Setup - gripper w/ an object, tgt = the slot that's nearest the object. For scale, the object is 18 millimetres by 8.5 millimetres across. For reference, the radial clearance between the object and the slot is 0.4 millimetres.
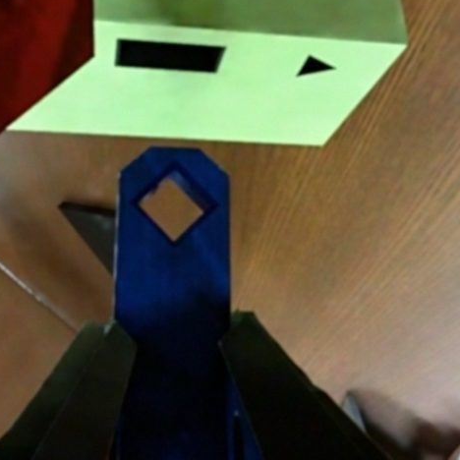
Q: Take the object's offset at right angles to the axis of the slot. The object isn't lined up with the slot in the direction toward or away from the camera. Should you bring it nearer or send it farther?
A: Farther
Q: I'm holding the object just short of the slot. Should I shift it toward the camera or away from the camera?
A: I should shift it away from the camera.
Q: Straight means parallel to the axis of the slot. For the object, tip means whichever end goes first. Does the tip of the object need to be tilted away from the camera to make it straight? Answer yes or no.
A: yes
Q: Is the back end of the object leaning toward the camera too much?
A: No
